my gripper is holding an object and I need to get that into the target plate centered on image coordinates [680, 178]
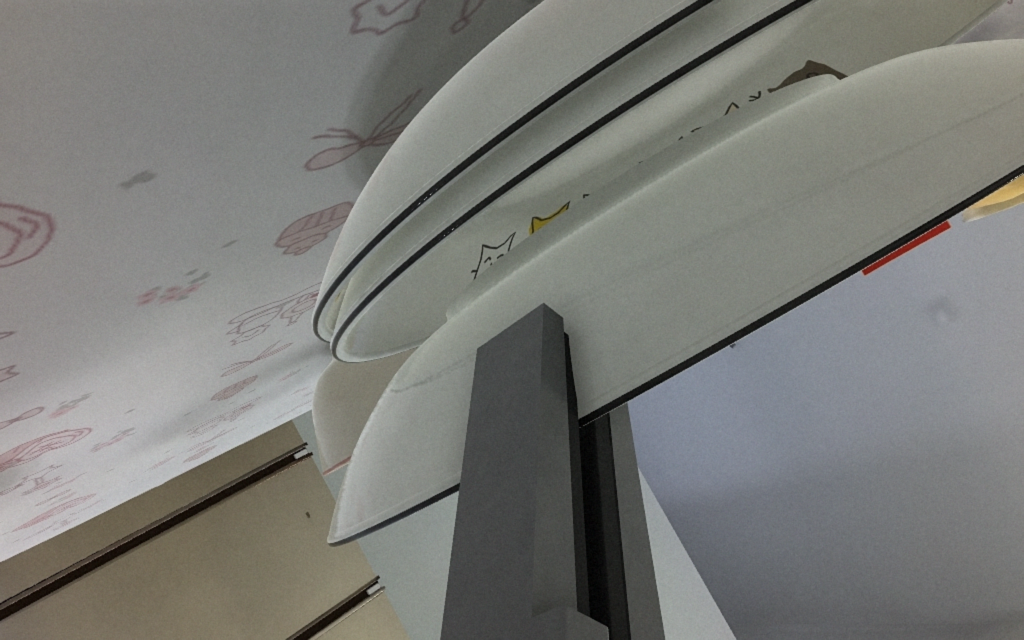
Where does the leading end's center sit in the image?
[634, 210]
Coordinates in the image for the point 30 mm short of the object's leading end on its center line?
[696, 313]
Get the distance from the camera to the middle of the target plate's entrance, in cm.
21.8 cm
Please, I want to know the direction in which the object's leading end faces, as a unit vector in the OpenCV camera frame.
[-0.50, -0.86, 0.09]
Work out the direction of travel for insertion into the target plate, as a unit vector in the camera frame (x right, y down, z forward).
[-0.49, -0.87, 0.07]
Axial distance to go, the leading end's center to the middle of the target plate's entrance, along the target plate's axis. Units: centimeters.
0.30 cm
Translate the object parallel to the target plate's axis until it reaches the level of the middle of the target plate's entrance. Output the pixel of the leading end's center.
[628, 200]
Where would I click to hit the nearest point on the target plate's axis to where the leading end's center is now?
[685, 187]
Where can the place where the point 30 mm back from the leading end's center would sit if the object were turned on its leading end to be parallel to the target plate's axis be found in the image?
[694, 314]
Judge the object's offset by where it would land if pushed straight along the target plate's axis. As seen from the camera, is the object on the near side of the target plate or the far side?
near
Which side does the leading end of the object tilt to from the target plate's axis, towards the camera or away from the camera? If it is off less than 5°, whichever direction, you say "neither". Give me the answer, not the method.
neither
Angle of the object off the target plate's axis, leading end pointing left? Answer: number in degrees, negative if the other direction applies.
1.1
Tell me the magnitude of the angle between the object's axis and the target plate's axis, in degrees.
1.2°
